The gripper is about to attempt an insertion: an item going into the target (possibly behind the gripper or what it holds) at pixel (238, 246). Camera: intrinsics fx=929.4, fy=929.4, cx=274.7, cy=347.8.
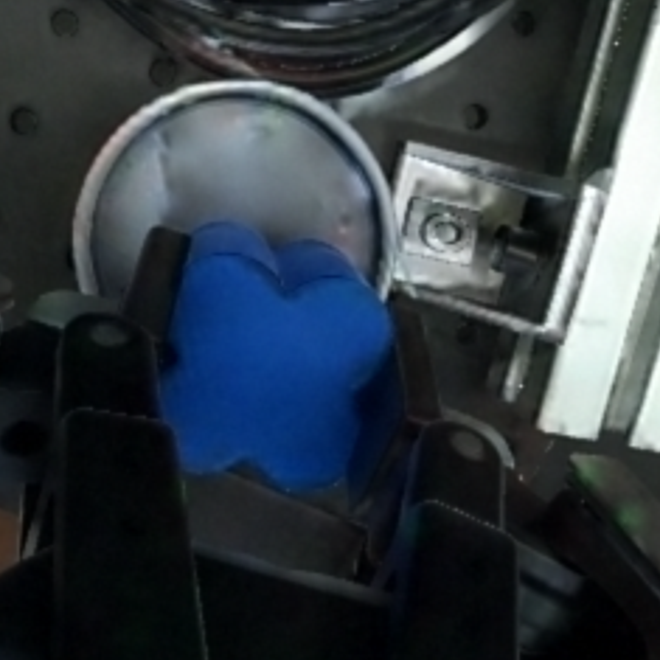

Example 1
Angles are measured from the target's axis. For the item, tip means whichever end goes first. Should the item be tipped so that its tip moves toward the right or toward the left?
Its tip should move toward the left.
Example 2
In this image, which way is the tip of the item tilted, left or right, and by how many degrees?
Right, 3 degrees
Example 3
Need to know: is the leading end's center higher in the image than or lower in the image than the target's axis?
lower
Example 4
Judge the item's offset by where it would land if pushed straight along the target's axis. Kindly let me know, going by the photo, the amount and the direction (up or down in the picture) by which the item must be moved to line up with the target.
Up, 15 mm
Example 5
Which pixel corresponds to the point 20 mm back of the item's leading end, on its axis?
x=260, y=345
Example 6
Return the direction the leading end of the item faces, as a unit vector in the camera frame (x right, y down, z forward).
[-0.06, -0.26, 0.96]
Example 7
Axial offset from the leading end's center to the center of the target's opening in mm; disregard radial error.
Can't tell exactly from nearly end-on: about 0 to 5 mm. A look from the side would help.
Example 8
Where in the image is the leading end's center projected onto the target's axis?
x=239, y=247
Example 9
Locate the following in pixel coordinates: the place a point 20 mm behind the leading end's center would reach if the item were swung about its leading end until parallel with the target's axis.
x=266, y=343
